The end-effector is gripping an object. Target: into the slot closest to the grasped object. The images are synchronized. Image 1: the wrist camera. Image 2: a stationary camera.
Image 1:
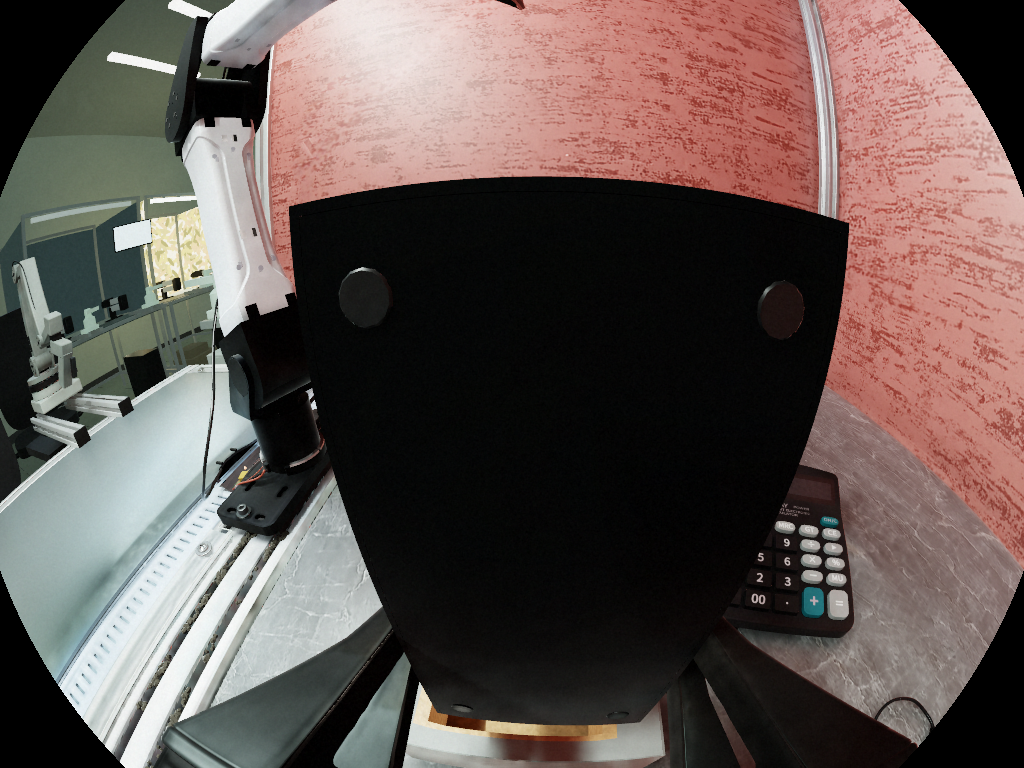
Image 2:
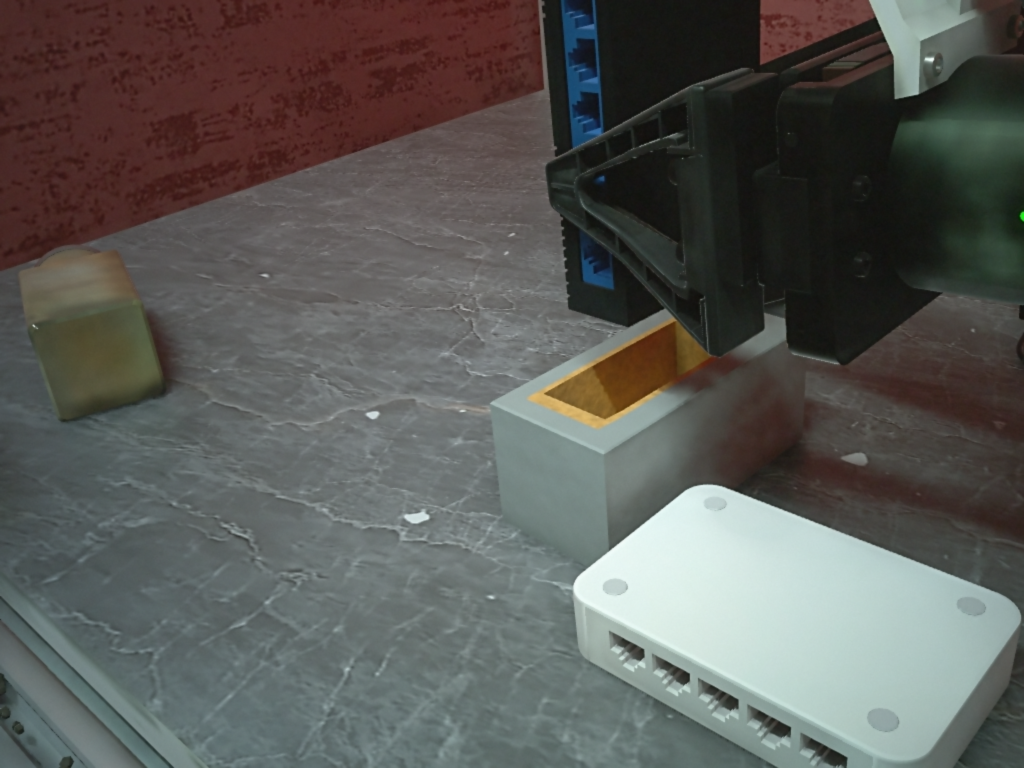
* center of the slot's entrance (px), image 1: (517, 704)
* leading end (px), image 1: (540, 692)
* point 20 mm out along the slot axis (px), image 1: (516, 689)
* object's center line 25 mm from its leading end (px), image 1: (544, 664)
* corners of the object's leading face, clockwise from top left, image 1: (451, 653), (634, 661), (639, 722), (437, 712)
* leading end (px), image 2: (666, 282)
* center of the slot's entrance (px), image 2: (643, 366)
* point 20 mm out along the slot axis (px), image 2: (641, 312)
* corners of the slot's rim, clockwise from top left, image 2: (542, 393), (674, 320), (738, 340), (606, 420)
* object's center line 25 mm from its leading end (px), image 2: (663, 209)
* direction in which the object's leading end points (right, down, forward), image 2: [0.11, 0.88, 0.45]
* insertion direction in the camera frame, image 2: [0.09, 0.88, 0.47]
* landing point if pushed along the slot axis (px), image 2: (667, 359)
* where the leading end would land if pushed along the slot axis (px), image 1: (537, 712)

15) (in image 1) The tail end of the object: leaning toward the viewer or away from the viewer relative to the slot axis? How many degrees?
1° away

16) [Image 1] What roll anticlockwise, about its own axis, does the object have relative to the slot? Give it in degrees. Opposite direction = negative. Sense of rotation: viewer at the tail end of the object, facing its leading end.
0

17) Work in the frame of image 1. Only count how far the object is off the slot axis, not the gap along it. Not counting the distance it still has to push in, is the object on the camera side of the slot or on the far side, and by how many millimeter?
On the camera side, 3.6 mm.

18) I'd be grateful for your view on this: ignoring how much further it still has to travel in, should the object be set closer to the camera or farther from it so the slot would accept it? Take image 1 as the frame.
farther
